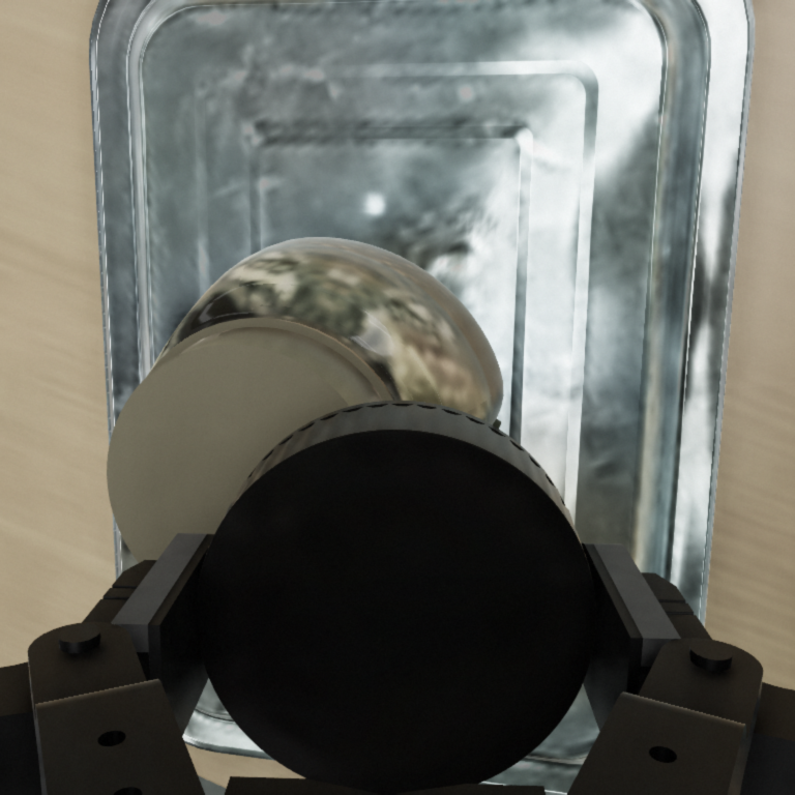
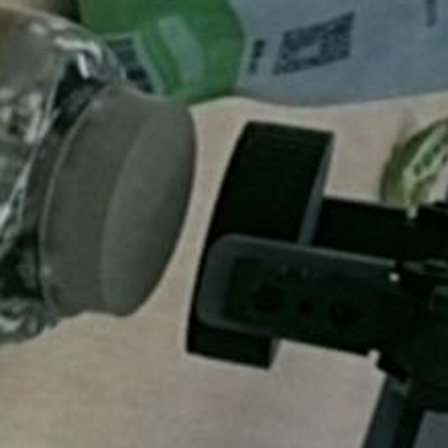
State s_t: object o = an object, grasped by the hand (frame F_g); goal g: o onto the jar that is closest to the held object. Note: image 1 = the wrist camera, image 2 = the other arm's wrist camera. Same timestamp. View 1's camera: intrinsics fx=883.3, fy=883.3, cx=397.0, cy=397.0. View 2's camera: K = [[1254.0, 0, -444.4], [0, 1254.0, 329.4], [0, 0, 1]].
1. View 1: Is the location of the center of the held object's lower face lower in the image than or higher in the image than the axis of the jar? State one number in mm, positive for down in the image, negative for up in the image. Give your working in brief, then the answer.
Leading end at (398, 573), jar at (239, 488)
Gap along the axis ≈ 7.2 mm
Pushed straight on, it lands at (406, 558)
Its miss has a component of 59.1 px down in the image
Scale that way ≈ 5.09 px/mm
Offset = 59.1 / 5.09 = 11.6 mm
So: 11.6
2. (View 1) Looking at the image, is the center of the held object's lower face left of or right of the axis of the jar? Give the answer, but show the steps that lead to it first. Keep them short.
Leading end at (398, 573), jar at (239, 488)
Gap along the axis ≈ 7.2 mm
Pushed straight on, it lands at (406, 558)
Its miss has a component of 166.5 px right
Scale that way ≈ 5.15 px/mm
Offset = 166.5 / 5.15 = 32.3 mm
So: Right
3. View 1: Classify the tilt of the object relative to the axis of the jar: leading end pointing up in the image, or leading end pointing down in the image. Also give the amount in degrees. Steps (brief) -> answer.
Leading end at (398, 573)
10 mm back along its center line: (397, 598)
If it were straight, that would be at (386, 596)
The difference has a component of 1.5 px down in the image
At about 5.64 px/mm, that's 1.5 / 5.64 = 0.3 mm
Its tail end leans asin(0.3 / 10) = 2° that way, so its leading end points up in the image
So: Up, 2 deg
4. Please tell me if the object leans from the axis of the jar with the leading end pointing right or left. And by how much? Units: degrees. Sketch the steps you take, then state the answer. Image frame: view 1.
Leading end at (398, 573)
10 mm back along its center line: (397, 598)
If it were straight, that would be at (386, 596)
The difference has a component of 10.6 px right
At about 5.91 px/mm, that's 10.6 / 5.91 = 1.8 mm
Its tail end leans asin(1.8 / 10) = 10° that way, so its leading end points left
So: Left, 10 deg
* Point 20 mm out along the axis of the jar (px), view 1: (195, 522)
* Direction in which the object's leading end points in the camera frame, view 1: [0.02, -0.22, 0.98]
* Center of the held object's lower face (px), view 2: (218, 238)
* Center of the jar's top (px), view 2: (150, 211)
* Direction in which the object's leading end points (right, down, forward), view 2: [-0.82, -0.23, 0.53]
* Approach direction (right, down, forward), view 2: [-0.70, -0.26, 0.67]
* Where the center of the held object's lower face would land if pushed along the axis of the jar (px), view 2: (190, 233)
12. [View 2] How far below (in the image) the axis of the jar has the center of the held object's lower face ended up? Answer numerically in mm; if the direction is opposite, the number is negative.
3.6
